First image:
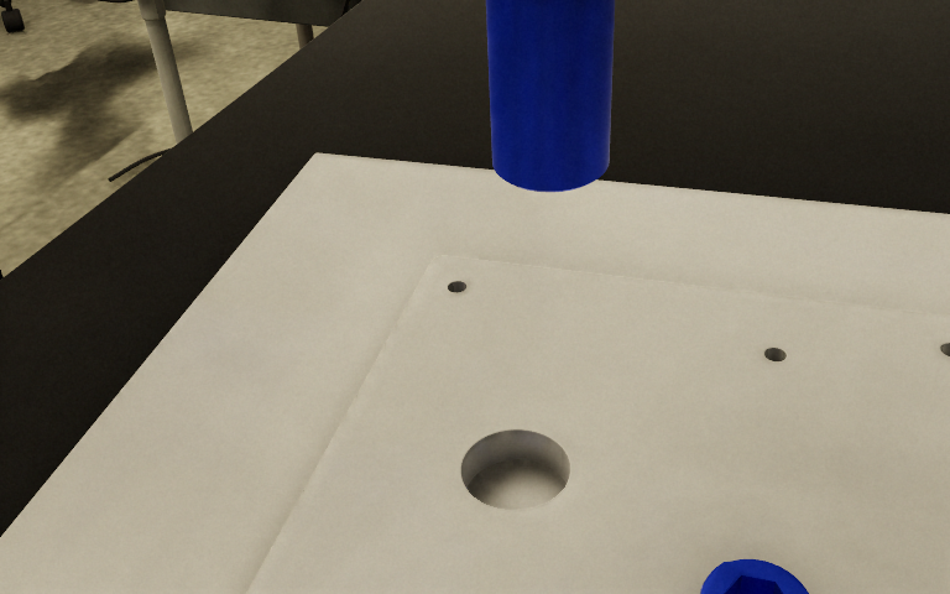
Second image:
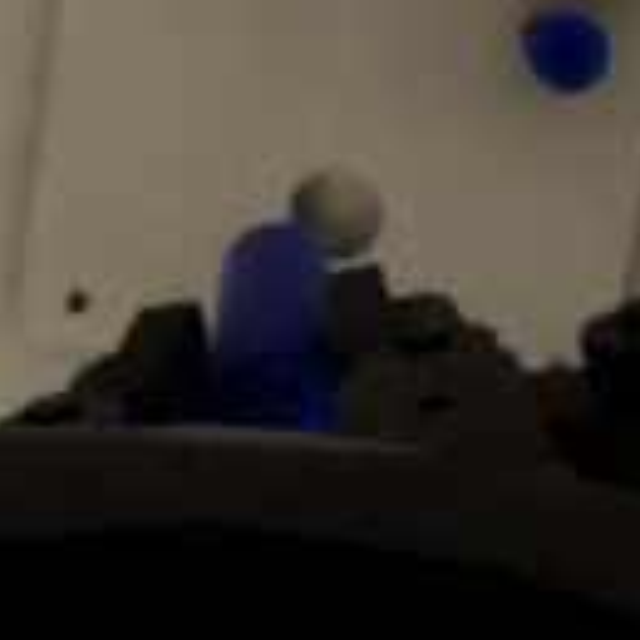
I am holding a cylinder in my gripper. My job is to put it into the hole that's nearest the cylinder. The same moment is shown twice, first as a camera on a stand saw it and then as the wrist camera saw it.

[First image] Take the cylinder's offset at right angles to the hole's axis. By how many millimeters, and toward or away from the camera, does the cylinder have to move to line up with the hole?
10 mm toward the camera.
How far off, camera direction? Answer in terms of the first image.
10 mm too far from the camera.
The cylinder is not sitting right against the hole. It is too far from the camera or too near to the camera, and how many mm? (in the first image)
Too far from the camera, by 10 mm.
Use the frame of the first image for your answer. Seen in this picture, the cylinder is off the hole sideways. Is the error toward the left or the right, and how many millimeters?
Toward the right, 7 mm
